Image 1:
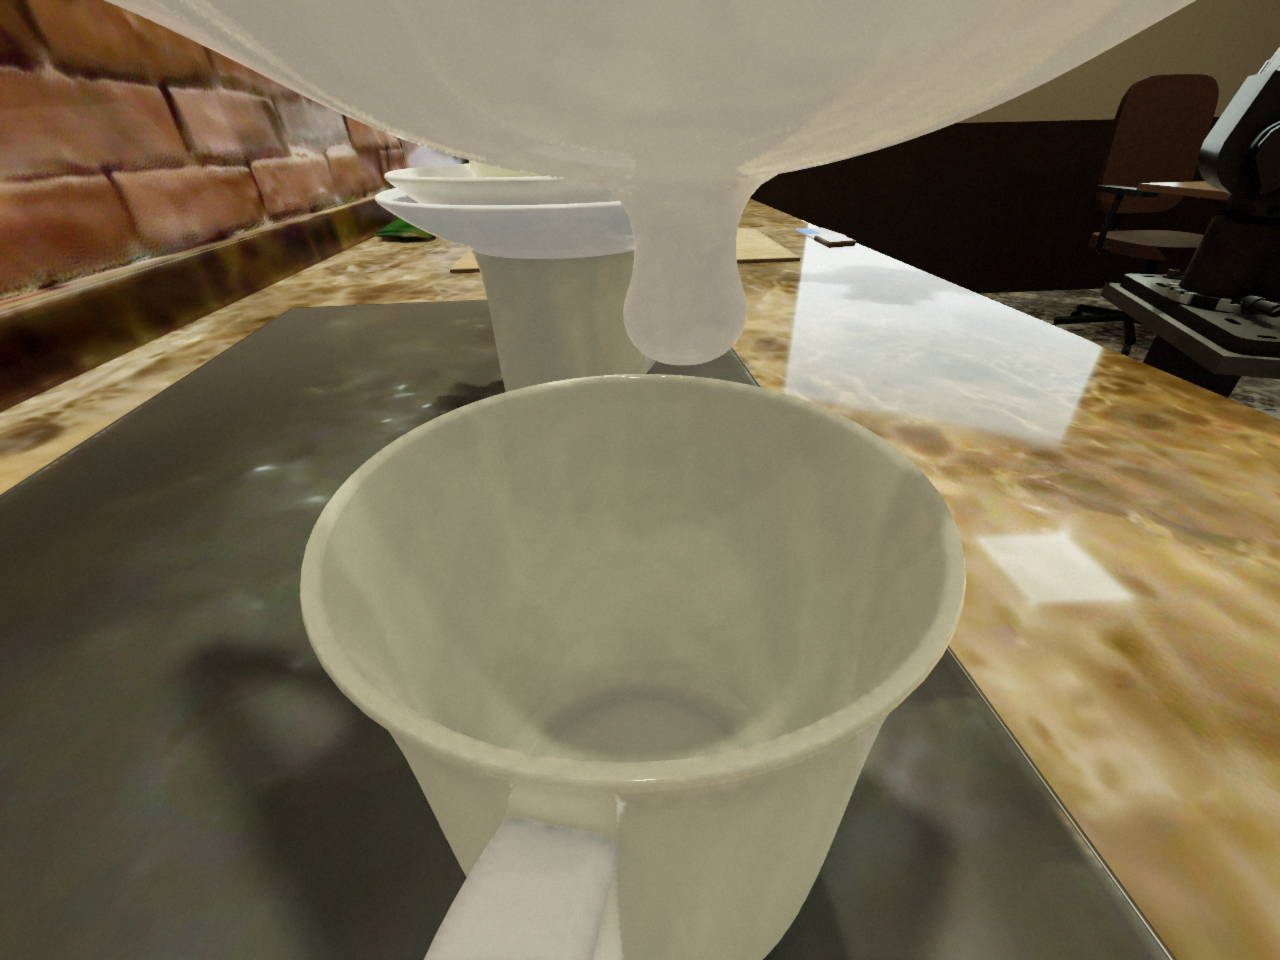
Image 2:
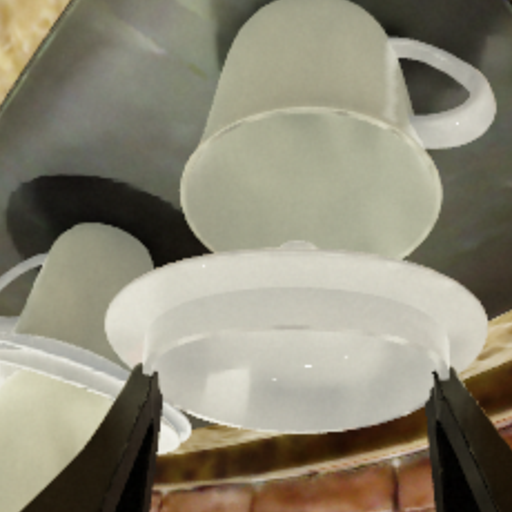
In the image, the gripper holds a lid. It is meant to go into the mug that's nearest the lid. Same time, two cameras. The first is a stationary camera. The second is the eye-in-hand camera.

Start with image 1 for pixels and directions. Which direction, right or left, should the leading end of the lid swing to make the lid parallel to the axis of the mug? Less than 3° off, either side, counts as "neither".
neither
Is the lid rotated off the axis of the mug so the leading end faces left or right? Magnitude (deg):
1° right
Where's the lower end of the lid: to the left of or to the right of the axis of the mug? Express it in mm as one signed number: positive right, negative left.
7.2
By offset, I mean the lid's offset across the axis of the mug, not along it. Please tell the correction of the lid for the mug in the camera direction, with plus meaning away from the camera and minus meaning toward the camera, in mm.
+1.1 mm
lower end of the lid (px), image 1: (684, 358)
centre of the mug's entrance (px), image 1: (632, 484)
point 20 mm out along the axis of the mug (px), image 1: (627, 353)
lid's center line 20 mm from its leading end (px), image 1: (685, 176)
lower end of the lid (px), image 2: (297, 247)
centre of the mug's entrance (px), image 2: (310, 211)
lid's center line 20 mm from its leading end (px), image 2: (297, 304)
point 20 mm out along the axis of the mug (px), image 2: (309, 260)
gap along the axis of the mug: 19.8 mm
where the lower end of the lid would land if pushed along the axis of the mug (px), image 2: (299, 199)
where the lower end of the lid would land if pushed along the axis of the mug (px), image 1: (681, 488)
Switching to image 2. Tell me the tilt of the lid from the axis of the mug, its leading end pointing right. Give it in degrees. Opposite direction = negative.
-1
